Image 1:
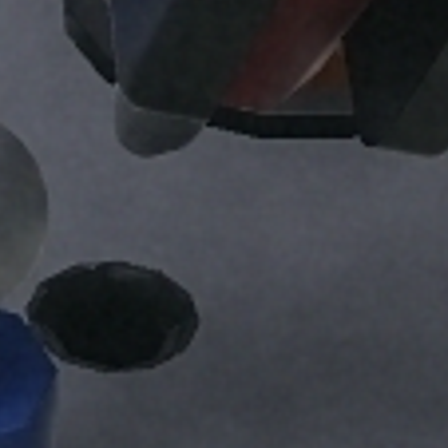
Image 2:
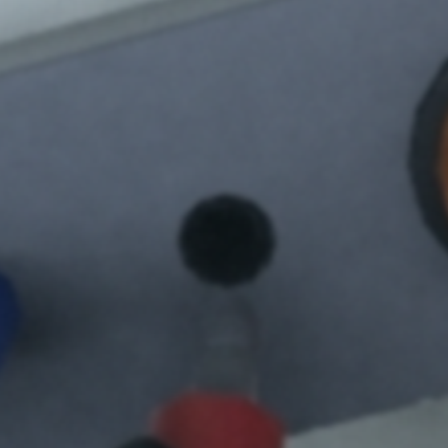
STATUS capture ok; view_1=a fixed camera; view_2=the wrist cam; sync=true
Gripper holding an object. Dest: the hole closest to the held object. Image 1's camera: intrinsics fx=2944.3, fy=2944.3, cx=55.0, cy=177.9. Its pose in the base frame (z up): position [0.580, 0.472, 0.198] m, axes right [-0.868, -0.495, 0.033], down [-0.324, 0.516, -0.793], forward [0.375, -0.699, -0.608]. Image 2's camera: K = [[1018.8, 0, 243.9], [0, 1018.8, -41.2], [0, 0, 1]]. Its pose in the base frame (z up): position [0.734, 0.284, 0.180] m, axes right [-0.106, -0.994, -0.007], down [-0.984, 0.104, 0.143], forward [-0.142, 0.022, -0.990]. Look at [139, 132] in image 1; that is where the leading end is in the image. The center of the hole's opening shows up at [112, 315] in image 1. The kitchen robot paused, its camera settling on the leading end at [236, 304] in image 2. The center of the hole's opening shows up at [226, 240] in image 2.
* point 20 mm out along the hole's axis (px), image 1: [123, 133]
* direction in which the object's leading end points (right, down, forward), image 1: [-0.34, 0.48, 0.81]
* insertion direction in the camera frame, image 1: [-0.03, 0.79, 0.61]
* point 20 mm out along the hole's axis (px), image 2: [223, 302]
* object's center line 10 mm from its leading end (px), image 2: [226, 370]
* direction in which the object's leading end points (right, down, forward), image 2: [0.11, -0.58, 0.81]
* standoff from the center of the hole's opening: 1.93 cm
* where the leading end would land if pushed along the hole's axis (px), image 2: [237, 244]
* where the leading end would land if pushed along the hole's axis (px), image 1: [128, 308]
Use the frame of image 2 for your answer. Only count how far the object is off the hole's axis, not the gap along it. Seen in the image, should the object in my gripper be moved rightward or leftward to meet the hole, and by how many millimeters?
Leftward, 1.8 mm
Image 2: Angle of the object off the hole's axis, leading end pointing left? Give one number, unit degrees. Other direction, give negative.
-5
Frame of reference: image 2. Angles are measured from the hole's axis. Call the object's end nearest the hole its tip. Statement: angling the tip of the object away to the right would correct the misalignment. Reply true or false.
false
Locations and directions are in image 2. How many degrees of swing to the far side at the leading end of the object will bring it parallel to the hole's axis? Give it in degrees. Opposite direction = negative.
28
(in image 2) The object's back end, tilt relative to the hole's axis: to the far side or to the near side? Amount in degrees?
28° to the far side
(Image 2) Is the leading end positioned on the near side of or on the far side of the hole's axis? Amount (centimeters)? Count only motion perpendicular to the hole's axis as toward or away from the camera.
0.05 cm to the far side
